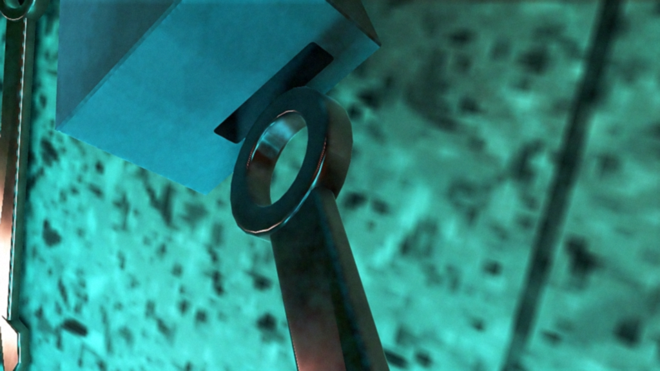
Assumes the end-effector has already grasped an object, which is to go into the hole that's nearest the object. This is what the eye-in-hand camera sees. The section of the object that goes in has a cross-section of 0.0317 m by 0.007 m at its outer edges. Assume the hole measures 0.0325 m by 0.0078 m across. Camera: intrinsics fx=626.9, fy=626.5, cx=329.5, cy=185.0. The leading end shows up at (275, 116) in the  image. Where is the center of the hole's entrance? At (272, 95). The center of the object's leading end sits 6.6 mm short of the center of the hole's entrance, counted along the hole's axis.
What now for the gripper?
Tilt the object's tail end 5° to the far side, pivoting on its leading end. Turn it 7° clockwise, as seen from its tail end. Move the object 0.5 mm right. Then slide it straight in.
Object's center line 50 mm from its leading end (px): (323, 303)
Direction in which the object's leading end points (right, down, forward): [-0.22, -0.70, 0.68]
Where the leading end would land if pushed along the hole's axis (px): (269, 96)
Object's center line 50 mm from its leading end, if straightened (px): (330, 316)
